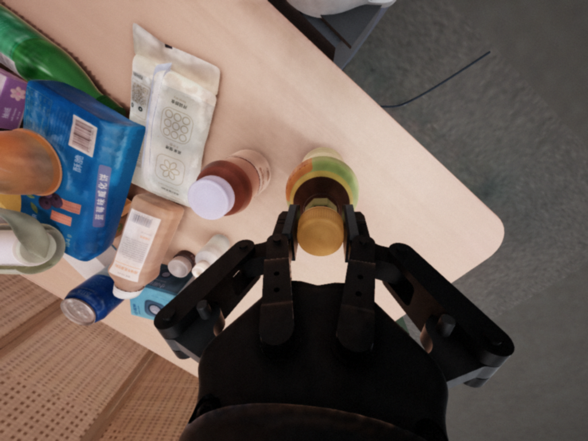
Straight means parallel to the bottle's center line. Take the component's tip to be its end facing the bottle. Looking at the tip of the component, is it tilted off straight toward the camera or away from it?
Toward
